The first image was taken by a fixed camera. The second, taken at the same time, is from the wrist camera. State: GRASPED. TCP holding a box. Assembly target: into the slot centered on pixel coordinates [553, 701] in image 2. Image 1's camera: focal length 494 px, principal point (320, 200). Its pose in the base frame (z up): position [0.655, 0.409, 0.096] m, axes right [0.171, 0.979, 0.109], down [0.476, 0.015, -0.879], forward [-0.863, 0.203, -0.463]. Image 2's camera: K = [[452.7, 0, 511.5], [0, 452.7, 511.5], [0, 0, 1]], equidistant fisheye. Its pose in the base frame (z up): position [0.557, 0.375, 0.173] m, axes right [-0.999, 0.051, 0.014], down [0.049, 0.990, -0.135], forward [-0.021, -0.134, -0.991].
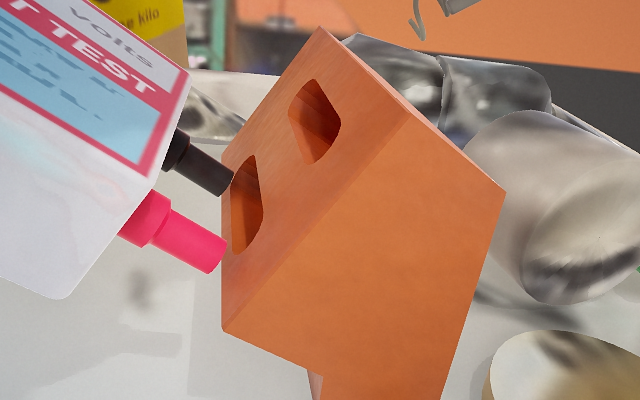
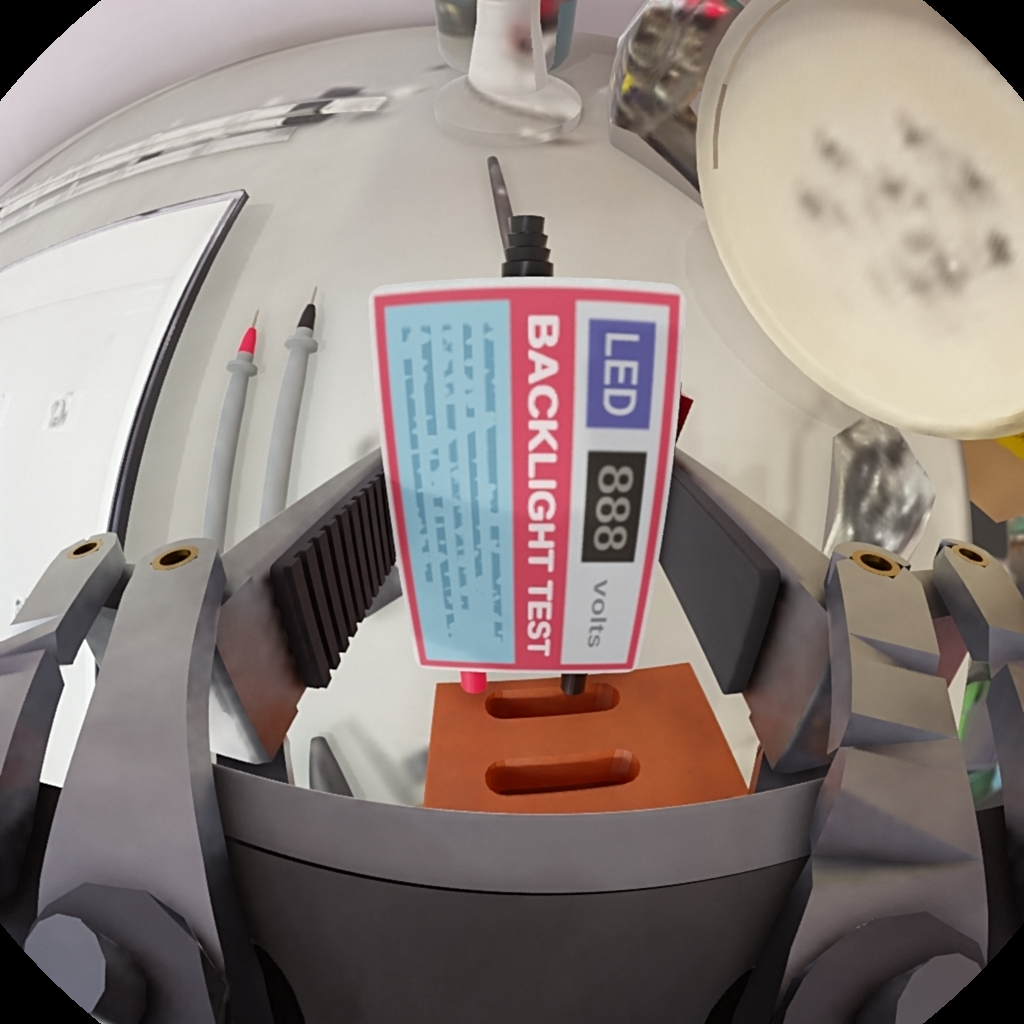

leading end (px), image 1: (220, 216)
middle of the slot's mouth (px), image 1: (244, 199)
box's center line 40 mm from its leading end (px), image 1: (52, 115)
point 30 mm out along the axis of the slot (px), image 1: (134, 133)
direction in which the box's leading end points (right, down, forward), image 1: [0.76, 0.51, 0.41]
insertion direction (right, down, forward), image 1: [0.76, 0.49, 0.42]
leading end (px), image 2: (523, 685)
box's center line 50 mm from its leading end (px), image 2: (523, 543)
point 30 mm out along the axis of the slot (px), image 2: (555, 627)
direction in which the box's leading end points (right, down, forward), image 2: [0.01, 0.90, 0.44]
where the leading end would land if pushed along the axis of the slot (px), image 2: (523, 695)
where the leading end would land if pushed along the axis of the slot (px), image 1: (238, 226)
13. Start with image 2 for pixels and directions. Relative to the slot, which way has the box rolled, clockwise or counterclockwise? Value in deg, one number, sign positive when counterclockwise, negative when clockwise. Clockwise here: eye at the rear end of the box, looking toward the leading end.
-5
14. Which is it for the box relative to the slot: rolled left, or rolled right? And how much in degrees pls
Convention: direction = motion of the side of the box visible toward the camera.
left, 5°
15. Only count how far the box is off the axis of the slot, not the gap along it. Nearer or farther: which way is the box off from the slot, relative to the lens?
Farther
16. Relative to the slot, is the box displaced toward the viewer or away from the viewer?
Away from the viewer
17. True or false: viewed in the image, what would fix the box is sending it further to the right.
True
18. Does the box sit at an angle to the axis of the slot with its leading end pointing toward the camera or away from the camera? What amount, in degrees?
away, 1°
